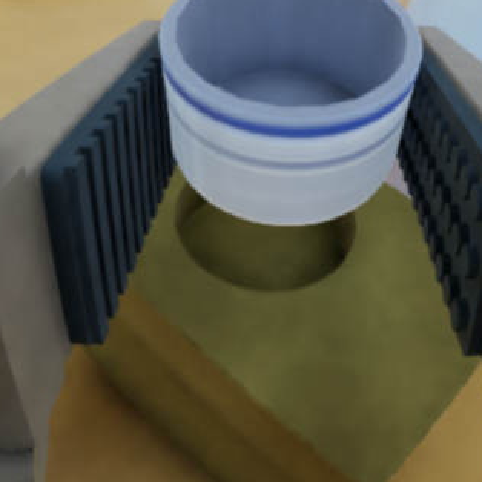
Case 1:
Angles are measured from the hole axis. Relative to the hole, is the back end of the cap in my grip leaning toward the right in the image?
No
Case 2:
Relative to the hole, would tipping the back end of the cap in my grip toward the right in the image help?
Yes
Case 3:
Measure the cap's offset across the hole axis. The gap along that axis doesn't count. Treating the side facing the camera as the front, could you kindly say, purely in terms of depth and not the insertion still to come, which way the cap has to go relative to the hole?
Toward the back
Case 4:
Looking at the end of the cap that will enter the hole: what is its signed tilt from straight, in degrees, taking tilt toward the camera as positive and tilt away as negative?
-4°
